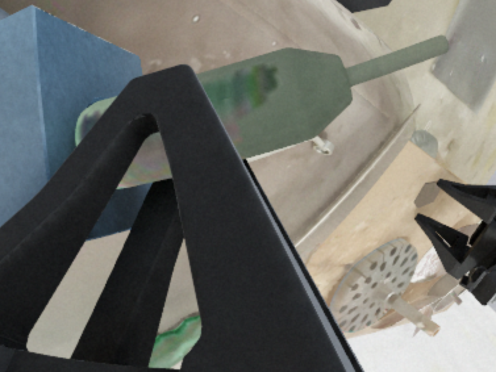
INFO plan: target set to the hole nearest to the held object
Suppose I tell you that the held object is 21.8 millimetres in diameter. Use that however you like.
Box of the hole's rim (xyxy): [82, 96, 136, 189]
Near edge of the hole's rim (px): (84, 148)
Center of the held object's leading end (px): (98, 147)
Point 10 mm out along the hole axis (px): (144, 134)

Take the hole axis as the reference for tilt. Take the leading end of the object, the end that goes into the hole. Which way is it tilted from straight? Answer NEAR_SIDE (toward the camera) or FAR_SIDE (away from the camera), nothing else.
NEAR_SIDE

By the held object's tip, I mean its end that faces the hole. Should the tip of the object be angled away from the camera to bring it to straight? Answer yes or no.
yes
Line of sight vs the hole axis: 59°
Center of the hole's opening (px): (111, 142)

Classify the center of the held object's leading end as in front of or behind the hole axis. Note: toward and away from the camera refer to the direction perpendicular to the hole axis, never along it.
In front

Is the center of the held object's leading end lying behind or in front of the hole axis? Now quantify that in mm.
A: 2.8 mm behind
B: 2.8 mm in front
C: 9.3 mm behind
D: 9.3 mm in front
D
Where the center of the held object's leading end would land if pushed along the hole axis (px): (93, 148)
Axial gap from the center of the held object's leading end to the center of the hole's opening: 1.7 mm
